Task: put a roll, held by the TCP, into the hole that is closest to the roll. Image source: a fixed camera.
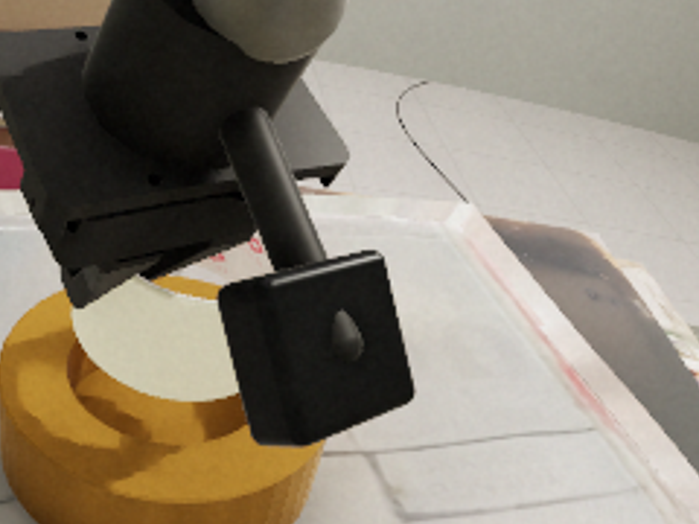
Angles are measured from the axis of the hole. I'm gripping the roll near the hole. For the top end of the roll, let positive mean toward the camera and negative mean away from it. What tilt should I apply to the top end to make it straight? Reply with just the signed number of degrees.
-5.9
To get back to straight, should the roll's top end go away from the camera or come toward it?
Away
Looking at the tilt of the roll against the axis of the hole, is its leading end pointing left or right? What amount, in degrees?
5.1° left
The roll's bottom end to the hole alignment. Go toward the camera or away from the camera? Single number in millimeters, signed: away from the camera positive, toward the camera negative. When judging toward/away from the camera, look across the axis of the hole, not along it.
-0.1
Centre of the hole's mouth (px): [167, 370]
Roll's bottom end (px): [174, 321]
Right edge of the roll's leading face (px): [275, 343]
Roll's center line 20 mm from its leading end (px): [185, 284]
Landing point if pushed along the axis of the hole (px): [168, 370]
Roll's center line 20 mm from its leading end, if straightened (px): [181, 280]
